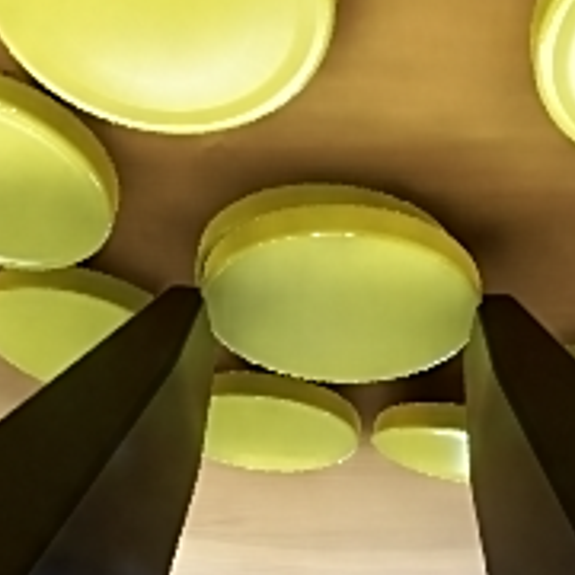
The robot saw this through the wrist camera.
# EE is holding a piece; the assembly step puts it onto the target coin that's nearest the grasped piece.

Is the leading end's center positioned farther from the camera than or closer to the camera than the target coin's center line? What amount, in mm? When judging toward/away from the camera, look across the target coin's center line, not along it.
closer, 2.8 mm

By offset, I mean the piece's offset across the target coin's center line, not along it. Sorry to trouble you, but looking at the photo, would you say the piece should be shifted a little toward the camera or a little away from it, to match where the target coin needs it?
away

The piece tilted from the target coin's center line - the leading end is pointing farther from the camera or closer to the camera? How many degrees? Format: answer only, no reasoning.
farther, 1 degree

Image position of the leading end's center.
(341, 289)

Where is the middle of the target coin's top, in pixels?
(326, 293)

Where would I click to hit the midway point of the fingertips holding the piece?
(349, 314)

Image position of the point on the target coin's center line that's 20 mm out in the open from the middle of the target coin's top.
(312, 468)

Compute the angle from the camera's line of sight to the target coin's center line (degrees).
57 degrees

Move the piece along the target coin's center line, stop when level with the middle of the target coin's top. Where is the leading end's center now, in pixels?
(342, 280)
